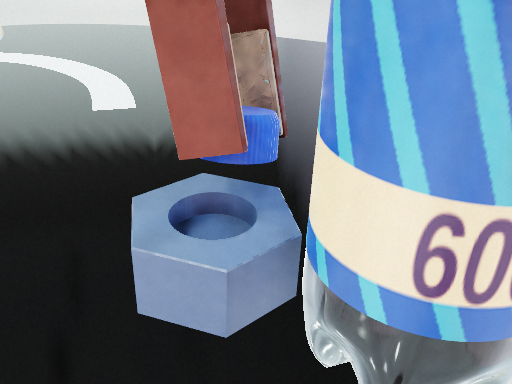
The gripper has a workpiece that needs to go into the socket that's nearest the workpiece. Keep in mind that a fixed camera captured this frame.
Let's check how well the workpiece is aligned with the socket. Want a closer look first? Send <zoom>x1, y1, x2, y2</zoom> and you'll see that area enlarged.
<zoom>140, 80, 350, 290</zoom>
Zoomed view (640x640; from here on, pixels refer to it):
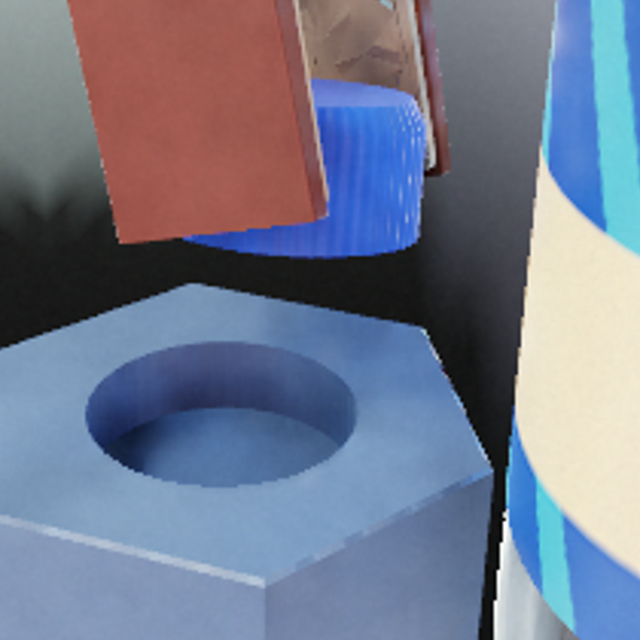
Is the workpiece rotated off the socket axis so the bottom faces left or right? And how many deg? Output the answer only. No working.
Left, 2°
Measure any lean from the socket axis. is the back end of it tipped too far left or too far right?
right
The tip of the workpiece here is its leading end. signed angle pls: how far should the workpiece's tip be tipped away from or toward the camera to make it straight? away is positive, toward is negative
+14°
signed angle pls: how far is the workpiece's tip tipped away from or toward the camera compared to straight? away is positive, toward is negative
-14°
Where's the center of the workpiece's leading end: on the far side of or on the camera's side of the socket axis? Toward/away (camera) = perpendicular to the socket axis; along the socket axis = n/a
Far side
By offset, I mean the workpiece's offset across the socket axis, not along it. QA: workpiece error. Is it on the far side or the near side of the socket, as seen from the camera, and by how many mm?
Far side, 13.4 mm
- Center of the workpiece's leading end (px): (288, 227)
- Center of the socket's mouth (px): (222, 408)
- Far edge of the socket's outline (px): (225, 341)
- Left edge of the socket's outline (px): (85, 408)
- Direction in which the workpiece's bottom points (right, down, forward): [-0.07, 0.96, 0.27]
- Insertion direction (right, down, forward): [-0.04, 0.87, 0.49]
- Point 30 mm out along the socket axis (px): (221, 167)
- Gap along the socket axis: 16.7 mm
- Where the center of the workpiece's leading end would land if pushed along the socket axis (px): (286, 350)
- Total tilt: 14°
